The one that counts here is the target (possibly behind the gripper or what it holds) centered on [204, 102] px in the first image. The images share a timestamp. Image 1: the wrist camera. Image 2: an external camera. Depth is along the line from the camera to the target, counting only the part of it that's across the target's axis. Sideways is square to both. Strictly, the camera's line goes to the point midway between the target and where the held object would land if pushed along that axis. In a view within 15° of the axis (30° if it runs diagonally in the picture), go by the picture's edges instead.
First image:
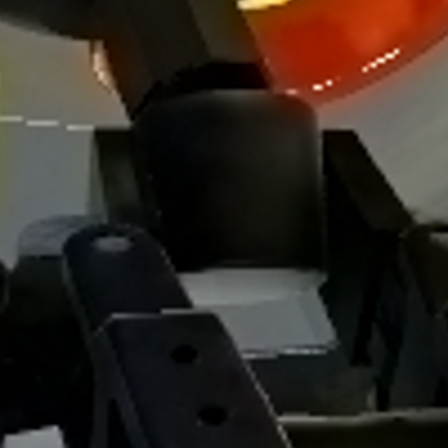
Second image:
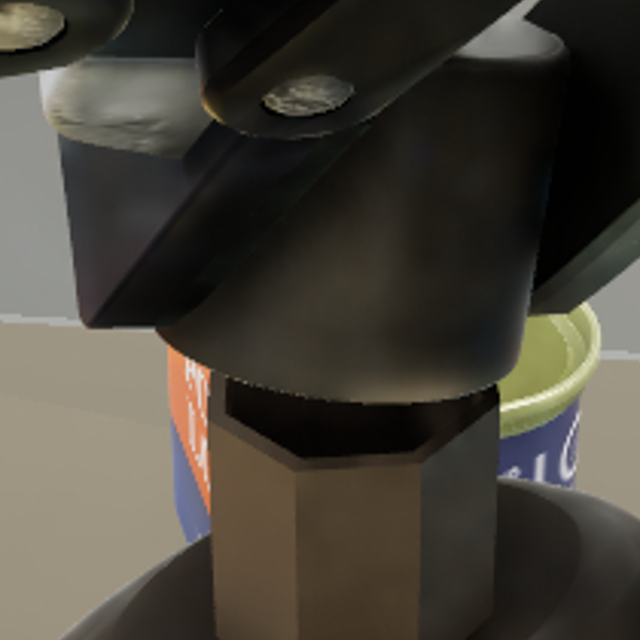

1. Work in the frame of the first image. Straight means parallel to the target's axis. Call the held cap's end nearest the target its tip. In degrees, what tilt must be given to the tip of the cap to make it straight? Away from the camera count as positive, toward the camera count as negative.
+7°
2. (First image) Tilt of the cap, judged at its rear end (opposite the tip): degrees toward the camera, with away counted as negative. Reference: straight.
-7°
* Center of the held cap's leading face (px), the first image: (224, 123)
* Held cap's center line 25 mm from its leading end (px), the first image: (230, 279)
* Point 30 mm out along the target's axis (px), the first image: (268, 267)
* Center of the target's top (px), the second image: (353, 371)
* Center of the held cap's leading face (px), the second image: (336, 331)
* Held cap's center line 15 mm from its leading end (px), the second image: (365, 153)
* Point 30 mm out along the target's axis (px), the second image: (351, 52)
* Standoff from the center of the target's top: 4.9 mm
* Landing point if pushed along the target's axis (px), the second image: (337, 380)
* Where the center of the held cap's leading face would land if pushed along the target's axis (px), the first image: (214, 98)
